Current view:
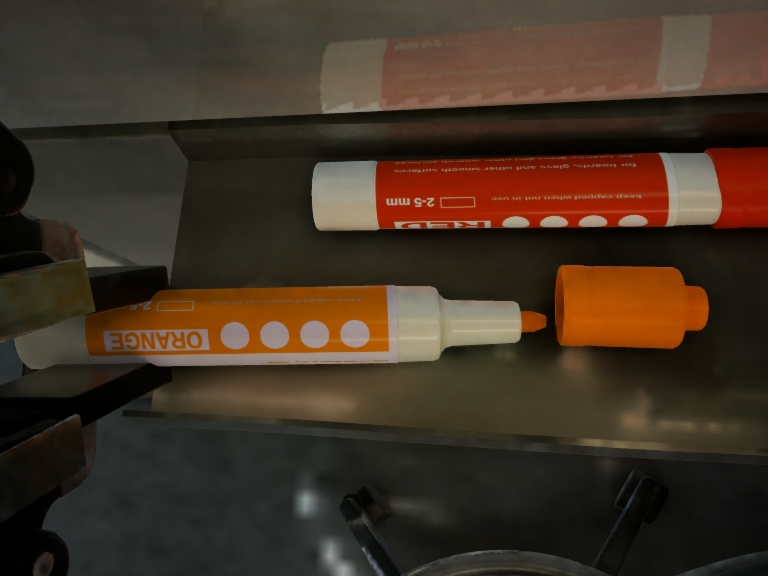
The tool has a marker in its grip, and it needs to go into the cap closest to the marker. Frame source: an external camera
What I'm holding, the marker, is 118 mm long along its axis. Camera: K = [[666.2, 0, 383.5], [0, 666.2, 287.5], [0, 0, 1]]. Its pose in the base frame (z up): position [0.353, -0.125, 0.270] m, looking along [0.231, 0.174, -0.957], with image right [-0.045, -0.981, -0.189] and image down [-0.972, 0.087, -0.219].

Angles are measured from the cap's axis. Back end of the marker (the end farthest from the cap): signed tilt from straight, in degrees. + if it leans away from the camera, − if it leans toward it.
-8.9°
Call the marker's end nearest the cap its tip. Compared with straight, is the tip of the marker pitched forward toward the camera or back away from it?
The tip is pitched back away from the camera.
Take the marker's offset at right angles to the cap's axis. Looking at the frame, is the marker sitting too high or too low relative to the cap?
Too low
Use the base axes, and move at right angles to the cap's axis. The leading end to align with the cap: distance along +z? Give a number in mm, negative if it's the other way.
1.3
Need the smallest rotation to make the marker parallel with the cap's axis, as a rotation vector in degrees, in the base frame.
[-8, 1, -4]
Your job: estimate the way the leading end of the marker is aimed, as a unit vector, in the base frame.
[-0.01, -0.98, -0.20]
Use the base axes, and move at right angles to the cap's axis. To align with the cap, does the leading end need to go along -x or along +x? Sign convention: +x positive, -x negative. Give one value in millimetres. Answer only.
3.4
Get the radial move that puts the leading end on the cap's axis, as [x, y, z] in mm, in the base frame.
[3.4, -0.4, 1.3]
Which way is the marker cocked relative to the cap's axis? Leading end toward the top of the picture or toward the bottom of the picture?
Up
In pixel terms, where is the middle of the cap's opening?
[559, 305]
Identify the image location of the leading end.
[545, 321]
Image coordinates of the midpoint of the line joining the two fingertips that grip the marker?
[134, 324]
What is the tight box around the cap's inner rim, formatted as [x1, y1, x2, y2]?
[555, 274, 563, 336]
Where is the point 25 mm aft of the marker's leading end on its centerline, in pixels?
[434, 325]
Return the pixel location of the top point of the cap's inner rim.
[559, 273]
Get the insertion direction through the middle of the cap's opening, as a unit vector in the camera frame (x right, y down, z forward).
[0.99, 0.01, -0.14]
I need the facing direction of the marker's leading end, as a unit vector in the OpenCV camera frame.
[1.00, -0.03, 0.02]
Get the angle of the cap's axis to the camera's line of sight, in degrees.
83.0
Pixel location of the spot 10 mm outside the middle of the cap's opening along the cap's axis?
[514, 304]
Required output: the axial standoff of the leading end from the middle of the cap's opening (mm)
3.0
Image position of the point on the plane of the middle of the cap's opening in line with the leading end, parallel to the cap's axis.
[559, 321]
